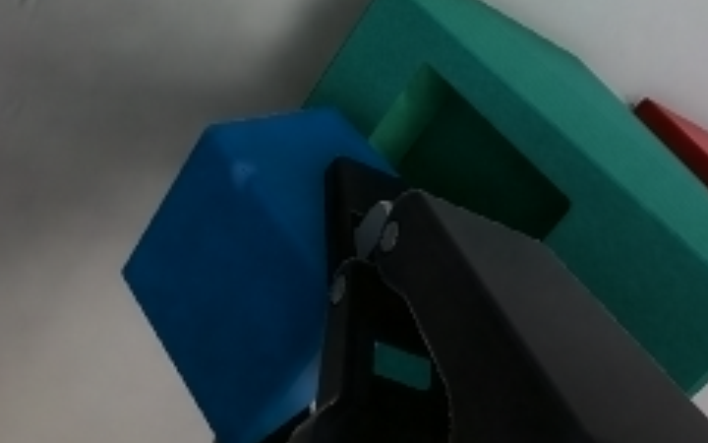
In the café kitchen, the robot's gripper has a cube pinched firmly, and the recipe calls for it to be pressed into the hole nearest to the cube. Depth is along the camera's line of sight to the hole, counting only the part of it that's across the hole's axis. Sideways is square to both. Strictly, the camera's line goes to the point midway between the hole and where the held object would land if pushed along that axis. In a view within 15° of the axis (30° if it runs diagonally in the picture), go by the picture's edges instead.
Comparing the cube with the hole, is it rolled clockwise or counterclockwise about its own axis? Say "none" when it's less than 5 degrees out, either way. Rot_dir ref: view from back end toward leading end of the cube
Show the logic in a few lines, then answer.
Across its leading end, its midline runs from (292,166) to (408,305)
Matched to the hole, that would run from (292,165) to (408,306)
So it's rolled about 1° counterclockwise
Answer: none
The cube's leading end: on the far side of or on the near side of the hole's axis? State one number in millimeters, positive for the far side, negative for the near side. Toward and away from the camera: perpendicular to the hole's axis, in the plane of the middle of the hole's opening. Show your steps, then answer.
Leading end at (346,231), hole at (437,198)
Gap along the axis ≈ 4.2 mm
Pushed straight in, it lands at (355,228)
Its miss has a component of 86.7 px to the far side
Scale that way ≈ 3.0 px/mm
Offset = 86.7 / 3.0 = 28.9 mm
Answer: 28.9
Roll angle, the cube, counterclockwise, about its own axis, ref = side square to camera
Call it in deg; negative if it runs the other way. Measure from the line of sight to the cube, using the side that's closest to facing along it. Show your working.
Across its leading end, its midline runs from (292,166) to (408,305)
Square to the camera, that would run from (314,145) to (381,325)
So it's rolled about 25° counterclockwise
Answer: 25
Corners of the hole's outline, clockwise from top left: (424,59), (574,204), (450,348), (329,193)
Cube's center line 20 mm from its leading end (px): (301,250)
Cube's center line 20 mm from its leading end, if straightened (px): (298,246)
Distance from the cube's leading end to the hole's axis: 28.9 mm
